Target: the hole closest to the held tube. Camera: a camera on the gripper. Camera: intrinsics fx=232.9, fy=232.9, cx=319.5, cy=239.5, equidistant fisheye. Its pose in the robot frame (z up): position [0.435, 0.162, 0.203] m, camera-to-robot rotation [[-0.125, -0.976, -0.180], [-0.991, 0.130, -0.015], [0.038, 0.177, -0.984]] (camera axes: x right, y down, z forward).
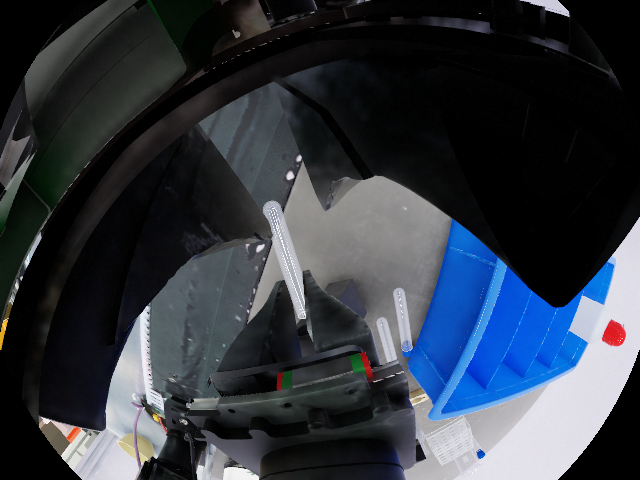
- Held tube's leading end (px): (306, 314)
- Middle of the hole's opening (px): (304, 329)
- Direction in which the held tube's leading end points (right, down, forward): [0.29, 0.95, 0.09]
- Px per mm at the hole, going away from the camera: 0.7
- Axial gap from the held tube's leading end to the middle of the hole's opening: 11.0 mm
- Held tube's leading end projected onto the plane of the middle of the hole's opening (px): (313, 327)
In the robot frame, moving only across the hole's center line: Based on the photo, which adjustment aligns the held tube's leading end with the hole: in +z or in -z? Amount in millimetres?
-z, 1.3 mm
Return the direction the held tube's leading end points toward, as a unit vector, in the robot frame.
[-0.98, -0.17, 0.09]
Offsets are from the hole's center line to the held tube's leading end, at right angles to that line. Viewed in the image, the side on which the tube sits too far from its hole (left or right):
Right
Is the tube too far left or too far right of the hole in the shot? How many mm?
Right, 6.2 mm
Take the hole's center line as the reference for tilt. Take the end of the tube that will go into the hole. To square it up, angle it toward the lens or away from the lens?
Away from the lens
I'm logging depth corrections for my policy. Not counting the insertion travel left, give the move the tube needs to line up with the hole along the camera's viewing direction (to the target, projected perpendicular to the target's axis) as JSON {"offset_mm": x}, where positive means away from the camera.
{"offset_mm": 3.0}
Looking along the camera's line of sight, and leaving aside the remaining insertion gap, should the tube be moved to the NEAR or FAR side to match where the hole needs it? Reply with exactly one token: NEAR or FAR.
FAR
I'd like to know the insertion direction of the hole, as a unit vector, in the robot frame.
[-0.96, -0.29, 0.00]
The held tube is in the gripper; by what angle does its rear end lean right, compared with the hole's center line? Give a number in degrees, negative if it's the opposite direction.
8
